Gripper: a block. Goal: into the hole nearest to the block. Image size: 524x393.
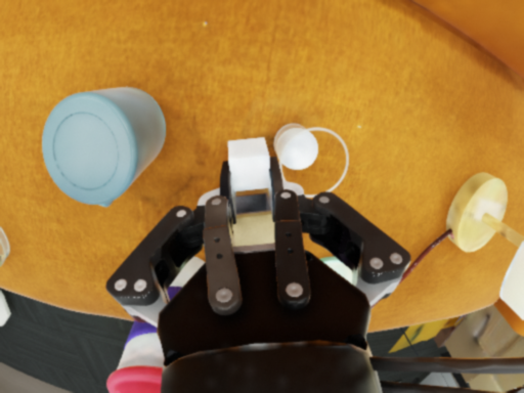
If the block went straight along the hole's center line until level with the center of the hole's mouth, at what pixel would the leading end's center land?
(252, 205)

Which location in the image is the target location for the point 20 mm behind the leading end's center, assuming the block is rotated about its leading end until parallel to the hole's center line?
(247, 150)

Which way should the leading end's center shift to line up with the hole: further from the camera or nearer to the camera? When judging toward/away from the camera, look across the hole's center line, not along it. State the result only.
Further

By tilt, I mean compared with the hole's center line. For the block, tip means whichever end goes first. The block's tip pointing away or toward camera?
away

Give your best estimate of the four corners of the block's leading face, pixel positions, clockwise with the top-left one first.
(231, 170), (265, 167), (270, 188), (232, 192)

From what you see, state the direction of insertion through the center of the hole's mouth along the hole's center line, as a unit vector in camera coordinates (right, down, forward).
[0.06, 0.89, 0.44]

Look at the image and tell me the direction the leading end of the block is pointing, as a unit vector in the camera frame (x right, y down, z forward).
[0.04, 0.77, 0.64]

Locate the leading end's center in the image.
(250, 179)

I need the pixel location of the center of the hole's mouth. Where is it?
(250, 203)
